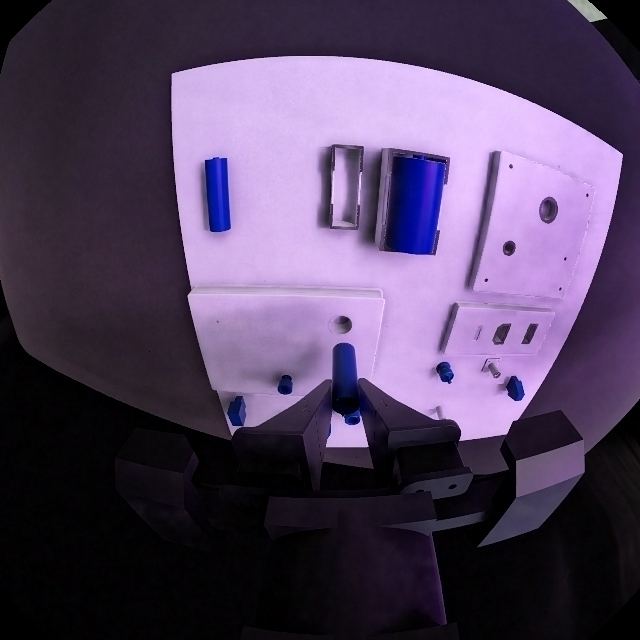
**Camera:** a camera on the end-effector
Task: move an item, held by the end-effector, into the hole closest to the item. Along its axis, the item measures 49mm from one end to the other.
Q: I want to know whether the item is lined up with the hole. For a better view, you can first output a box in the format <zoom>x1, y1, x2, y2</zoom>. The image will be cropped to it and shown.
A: <zoom>260, 300, 400, 440</zoom>
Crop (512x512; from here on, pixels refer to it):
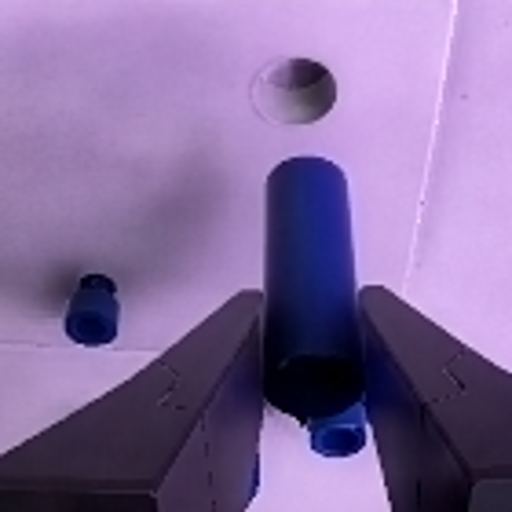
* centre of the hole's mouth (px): (295, 93)
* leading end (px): (306, 186)
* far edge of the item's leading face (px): (308, 218)
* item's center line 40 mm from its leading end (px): (313, 346)
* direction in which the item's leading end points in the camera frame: [0.03, -0.55, 0.83]
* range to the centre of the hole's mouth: 21.8 cm
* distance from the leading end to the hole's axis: 3.0 mm
